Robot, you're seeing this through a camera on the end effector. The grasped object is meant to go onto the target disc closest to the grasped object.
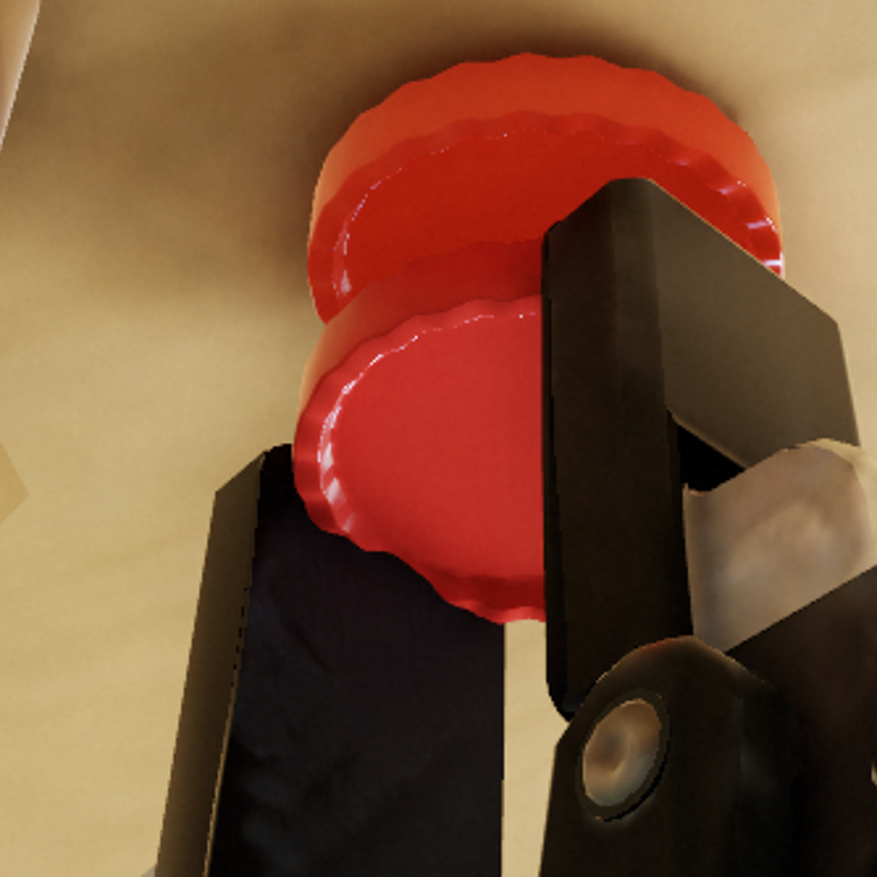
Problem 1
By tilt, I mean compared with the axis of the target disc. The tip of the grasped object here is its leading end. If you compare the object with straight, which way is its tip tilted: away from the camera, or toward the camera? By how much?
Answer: Away from the camera, 6 degrees

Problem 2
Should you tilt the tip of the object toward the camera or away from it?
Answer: toward

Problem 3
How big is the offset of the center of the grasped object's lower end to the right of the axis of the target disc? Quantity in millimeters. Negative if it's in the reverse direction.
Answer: -1

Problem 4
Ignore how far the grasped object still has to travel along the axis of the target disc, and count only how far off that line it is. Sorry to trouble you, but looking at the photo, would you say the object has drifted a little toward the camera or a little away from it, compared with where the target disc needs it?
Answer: away
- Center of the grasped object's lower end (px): (536, 408)
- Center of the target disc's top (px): (546, 286)
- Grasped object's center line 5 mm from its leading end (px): (534, 463)
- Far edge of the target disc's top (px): (543, 431)
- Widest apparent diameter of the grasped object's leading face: 468 px
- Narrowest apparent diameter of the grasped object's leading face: 324 px
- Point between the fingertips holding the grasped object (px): (519, 395)
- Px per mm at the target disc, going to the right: 15.0
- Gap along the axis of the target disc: 4 mm
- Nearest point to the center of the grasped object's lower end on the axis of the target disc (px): (545, 334)
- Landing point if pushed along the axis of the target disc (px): (537, 361)
